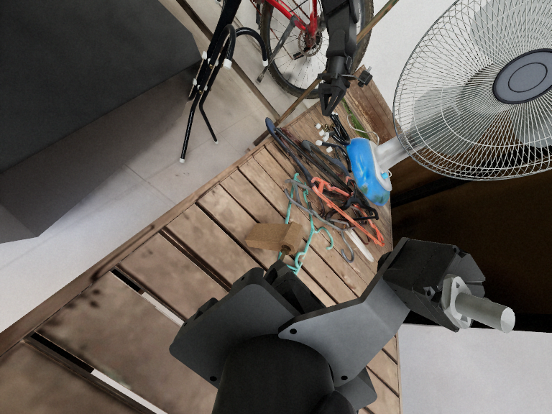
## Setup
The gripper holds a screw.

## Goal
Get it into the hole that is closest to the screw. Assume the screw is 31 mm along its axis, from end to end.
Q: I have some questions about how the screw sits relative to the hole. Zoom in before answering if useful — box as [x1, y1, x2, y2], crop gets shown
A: [230, 210, 330, 310]
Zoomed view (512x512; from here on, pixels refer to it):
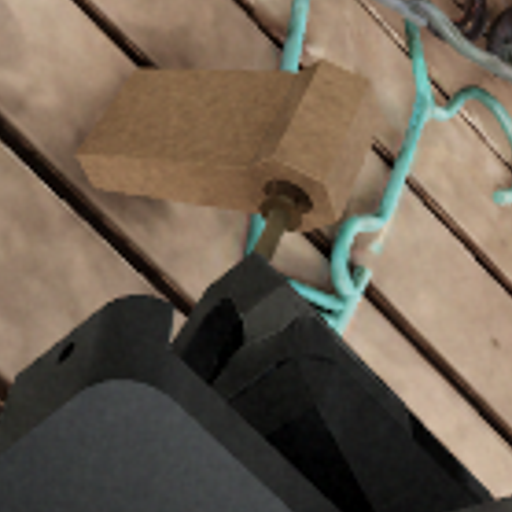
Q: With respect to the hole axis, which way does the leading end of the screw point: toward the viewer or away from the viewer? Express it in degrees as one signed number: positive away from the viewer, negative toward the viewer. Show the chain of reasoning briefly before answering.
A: If it were straight, the screw would be seen about 56° from end-on
It's seen about 52° from end-on
Its back end leans 56 - 52 = 4° toward the viewer, so its leading end points away from the viewer
Answer: 4
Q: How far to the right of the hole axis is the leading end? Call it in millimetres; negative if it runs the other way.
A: 0.3
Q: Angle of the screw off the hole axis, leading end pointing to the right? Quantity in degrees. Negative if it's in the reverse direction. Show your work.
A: Leading end at (284, 206)
10 mm back along its center line: (269, 238)
If it were straight, that would be at (268, 240)
The difference has a component of 0.1 px to the right
At about 4.58 px/mm, that's 0.1 / 4.58 = 0.0 mm
Its back end leans asin(0.0 / 10) = 0° that way
Answer: 0
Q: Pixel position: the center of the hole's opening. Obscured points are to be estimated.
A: (287, 197)
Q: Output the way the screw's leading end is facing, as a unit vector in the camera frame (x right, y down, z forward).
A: [0.38, -0.54, 0.75]
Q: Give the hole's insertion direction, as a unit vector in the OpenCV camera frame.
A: [0.40, -0.60, 0.69]
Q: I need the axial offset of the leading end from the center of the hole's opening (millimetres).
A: 4.6 mm
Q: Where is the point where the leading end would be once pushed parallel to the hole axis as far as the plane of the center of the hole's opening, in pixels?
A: (292, 190)
